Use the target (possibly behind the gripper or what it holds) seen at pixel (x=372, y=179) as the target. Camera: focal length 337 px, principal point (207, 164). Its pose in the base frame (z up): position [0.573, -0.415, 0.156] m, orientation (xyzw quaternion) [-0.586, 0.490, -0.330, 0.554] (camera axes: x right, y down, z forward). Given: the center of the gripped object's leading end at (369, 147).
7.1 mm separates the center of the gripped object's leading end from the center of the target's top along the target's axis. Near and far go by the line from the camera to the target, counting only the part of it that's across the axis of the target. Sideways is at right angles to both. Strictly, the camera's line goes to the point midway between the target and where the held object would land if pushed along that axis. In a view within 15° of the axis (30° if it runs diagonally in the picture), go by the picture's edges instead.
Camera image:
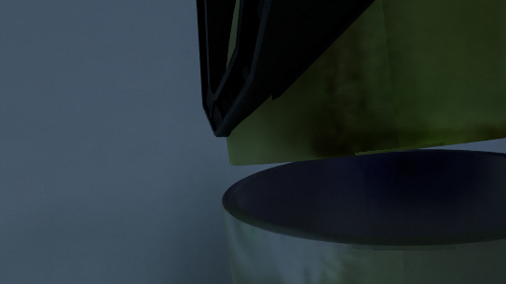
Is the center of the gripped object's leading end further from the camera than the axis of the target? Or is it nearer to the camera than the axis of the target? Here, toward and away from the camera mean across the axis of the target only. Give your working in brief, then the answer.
Leading end at (369, 147), target at (372, 179)
Gap along the axis ≈ 7.1 mm
Pushed straight on, it lands at (371, 171)
Its miss has a component of 8.5 px further from the camera
Scale that way ≈ 0.86 px/mm
Offset = 8.5 / 0.86 = 9.9 mm
=> Further
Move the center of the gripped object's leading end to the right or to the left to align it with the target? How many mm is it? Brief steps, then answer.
Leading end at (369, 147), target at (372, 179)
Gap along the axis ≈ 7.1 mm
Pushed straight on, it lands at (371, 171)
Its miss has a component of 1.0 px to the left
Scale that way ≈ 3.87 px/mm
Offset = 1.0 / 3.87 = 0.3 mm
=> 0.3 mm right
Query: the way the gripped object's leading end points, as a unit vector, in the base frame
[-0.15, -0.02, -0.99]
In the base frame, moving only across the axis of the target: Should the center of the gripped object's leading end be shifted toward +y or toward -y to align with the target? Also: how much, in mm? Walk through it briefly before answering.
Move to the right ≈ 0.2 mm, along [-0.12, -0.99, 0.00]
Move further from the camera ≈ -9.9 mm, along [0.99, -0.12, 0.00]
y: 0.2 × -0.99 + -9.9 × -0.12 = 1.0 mm
=> 1.0 mm +y
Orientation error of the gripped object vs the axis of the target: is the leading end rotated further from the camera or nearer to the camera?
Nearer
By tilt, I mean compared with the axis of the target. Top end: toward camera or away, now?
away
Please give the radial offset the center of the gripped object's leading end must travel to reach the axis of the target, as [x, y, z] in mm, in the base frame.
[-9.8, 0.9, 0.0]
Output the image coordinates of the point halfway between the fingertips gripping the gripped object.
(329, 104)
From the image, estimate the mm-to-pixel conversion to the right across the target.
4.1
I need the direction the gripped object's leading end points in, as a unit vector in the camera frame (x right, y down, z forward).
[0.13, 0.99, 0.02]
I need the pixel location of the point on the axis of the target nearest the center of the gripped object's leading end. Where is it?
(370, 154)
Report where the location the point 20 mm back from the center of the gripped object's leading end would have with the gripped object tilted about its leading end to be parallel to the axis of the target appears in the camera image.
(364, 79)
